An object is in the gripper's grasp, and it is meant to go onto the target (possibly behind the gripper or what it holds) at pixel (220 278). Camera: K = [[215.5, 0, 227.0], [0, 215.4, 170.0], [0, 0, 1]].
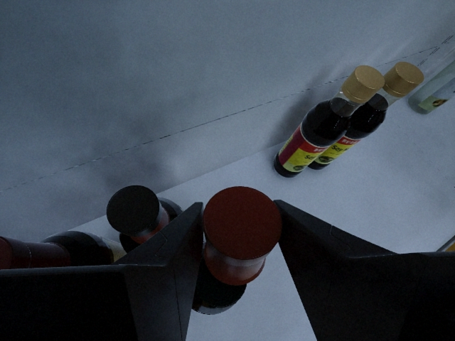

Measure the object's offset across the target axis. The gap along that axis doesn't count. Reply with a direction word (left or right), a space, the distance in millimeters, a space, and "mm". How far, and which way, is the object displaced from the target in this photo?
right 8 mm
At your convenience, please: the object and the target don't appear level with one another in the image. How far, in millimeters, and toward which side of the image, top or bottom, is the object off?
Toward the top, 15 mm
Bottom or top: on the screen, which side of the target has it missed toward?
top
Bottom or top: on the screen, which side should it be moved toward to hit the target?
bottom
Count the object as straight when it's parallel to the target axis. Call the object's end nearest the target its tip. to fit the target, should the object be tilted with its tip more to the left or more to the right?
left
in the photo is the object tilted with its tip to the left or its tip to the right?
right
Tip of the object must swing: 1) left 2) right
1
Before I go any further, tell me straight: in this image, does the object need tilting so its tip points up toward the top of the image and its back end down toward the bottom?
Yes
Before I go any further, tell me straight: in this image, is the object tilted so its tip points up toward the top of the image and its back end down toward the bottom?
No
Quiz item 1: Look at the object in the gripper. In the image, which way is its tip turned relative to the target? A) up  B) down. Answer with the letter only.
B
